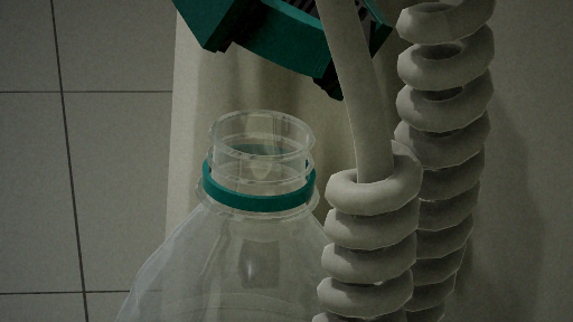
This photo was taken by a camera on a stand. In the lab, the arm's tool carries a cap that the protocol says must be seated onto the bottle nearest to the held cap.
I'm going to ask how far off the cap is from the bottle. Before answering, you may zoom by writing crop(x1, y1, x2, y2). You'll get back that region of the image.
crop(180, 0, 430, 250)
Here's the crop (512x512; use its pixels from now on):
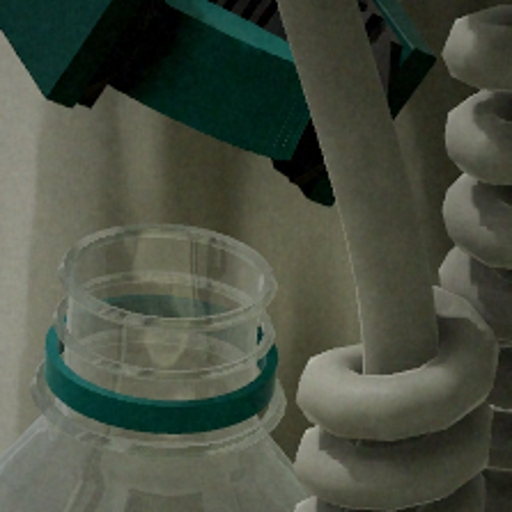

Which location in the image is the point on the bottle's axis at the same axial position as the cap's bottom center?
[181, 114]

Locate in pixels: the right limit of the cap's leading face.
[290, 158]

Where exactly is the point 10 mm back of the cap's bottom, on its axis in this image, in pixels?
[210, 31]

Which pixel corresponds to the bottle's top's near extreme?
[164, 322]

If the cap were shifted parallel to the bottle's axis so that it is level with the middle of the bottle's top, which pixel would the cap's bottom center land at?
[163, 258]

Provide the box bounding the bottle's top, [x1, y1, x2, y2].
[58, 221, 277, 321]

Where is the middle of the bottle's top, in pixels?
[168, 270]

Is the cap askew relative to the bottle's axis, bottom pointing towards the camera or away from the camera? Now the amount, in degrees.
Towards, 17°

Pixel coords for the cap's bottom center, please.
[175, 103]

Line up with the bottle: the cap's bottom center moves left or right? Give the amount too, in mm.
Right, 0.8 mm

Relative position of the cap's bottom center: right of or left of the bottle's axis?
Left

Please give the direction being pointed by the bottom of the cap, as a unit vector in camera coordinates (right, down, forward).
[-0.43, 0.88, 0.17]

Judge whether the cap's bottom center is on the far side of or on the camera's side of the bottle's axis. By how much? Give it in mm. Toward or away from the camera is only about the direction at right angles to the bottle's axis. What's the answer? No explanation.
Far side, 3.2 mm

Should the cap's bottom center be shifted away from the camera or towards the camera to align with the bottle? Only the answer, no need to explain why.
Towards

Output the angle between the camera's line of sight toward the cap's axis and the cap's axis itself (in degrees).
83°

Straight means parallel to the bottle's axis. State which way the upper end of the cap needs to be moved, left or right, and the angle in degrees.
Left, 21 degrees

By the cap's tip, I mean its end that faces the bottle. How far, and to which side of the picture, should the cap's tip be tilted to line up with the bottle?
21° to the right

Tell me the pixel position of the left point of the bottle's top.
[58, 261]
